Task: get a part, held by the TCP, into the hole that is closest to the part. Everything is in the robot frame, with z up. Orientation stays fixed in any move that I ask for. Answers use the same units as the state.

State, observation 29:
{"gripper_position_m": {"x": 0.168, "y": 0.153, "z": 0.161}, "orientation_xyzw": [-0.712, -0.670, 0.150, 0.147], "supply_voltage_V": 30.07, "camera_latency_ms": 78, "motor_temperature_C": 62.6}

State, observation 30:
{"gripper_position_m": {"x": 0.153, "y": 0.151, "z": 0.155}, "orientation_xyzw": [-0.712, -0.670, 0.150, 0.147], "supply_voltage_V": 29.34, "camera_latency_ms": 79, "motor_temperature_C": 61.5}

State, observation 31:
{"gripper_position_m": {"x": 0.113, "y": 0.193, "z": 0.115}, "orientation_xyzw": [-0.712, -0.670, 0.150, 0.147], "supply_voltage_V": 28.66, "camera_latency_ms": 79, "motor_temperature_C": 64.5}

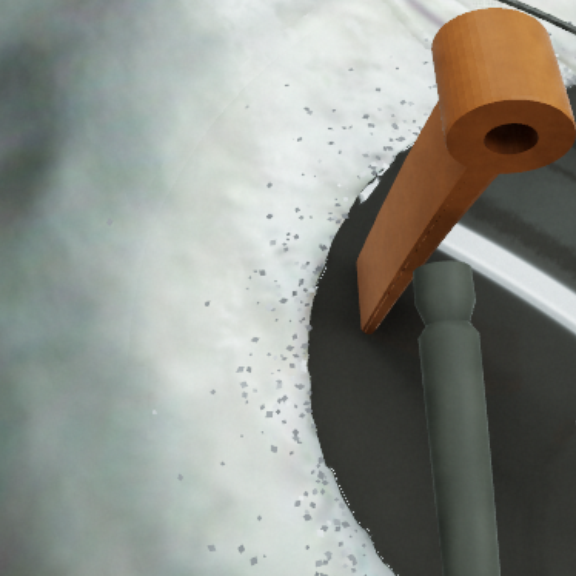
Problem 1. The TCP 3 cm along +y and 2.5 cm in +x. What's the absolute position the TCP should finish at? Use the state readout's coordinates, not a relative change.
{"x": 0.138, "y": 0.223, "z": 0.115}
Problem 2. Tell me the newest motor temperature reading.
64.5 C
